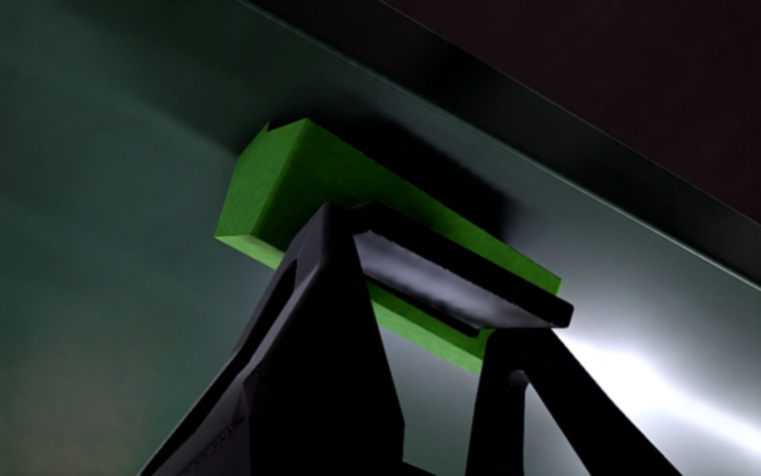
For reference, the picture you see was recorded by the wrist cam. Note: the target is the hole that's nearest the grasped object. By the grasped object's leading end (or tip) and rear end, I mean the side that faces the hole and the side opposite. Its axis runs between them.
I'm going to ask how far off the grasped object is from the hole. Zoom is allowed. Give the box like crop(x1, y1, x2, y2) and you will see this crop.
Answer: crop(220, 66, 630, 476)
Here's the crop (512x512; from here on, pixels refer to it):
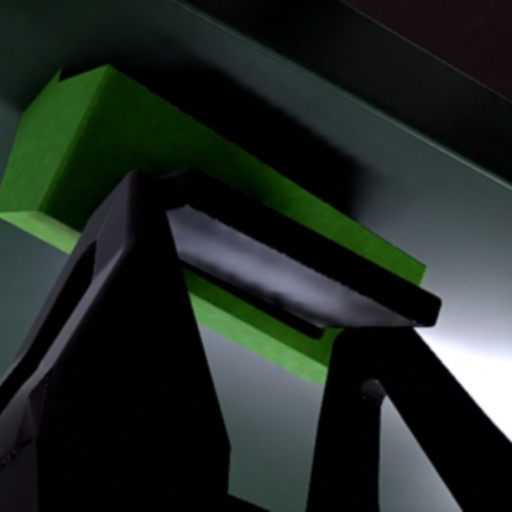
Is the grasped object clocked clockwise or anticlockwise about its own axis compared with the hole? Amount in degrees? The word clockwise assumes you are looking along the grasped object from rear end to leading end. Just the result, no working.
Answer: anticlockwise, 2°
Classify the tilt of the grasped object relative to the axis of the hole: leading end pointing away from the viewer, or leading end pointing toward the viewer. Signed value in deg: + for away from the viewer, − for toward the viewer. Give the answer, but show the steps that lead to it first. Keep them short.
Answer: If it were straight, the grasped object would be seen about 30° from end-on
It's seen about 29° from end-on
Its rear end leans 30 - 29 = 1° toward the viewer, so its leading end points away from the viewer
Answer: 1
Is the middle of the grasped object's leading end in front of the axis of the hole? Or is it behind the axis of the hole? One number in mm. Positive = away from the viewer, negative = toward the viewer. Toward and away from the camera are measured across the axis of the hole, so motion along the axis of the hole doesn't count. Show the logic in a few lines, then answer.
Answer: Leading end at (220, 263), hole at (223, 263)
Gap along the axis ≈ 2.7 mm
Pushed straight in, it lands at (213, 263)
Its miss has a component of 10.1 px toward the viewer
Scale that way ≈ 4.61 px/mm
Offset = 10.1 / 4.61 = 2.2 mm
Answer: -2.2
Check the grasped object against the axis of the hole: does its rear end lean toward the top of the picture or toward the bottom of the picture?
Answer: up
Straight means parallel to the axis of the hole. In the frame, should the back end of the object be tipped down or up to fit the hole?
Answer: down
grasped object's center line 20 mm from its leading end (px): (276, 257)
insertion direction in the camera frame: [-0.48, 0.02, 0.88]
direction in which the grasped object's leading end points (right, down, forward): [-0.46, 0.10, 0.88]
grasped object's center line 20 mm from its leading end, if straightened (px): (279, 267)
